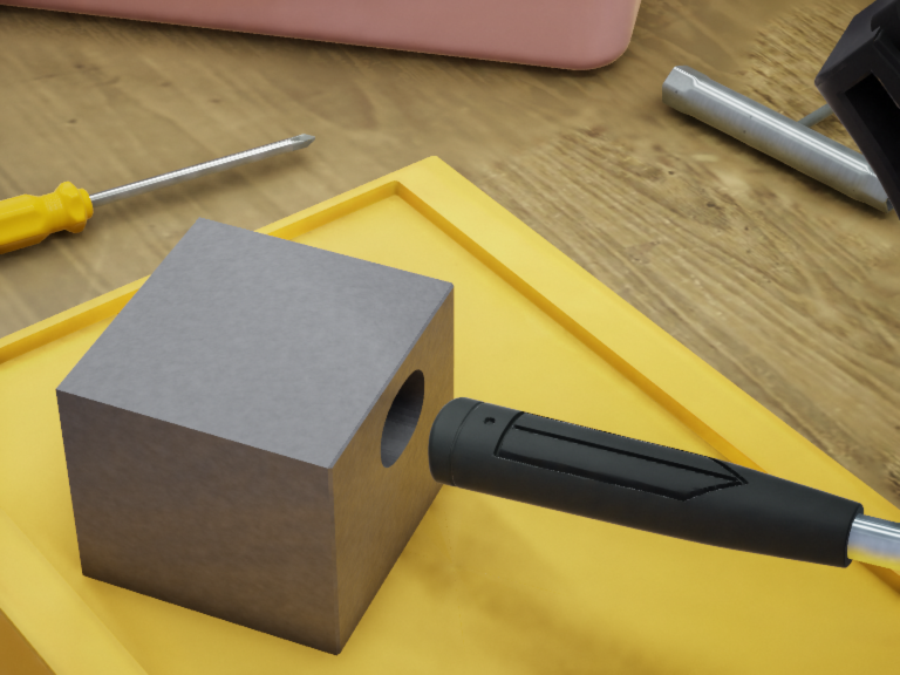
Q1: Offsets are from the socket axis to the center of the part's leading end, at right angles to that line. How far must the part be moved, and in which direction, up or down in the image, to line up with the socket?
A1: 1.5 mm up

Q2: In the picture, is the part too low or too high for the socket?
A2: It's too low in the picture.

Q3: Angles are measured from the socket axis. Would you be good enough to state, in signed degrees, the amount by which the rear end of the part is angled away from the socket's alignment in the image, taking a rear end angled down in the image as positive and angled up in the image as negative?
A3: -2°

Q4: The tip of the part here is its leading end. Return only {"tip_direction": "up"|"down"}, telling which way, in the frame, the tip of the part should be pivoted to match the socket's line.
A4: {"tip_direction": "up"}

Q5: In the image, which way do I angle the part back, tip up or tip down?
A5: Tip up

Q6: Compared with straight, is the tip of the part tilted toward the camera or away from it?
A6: The tip is tilted 6° away from the camera.
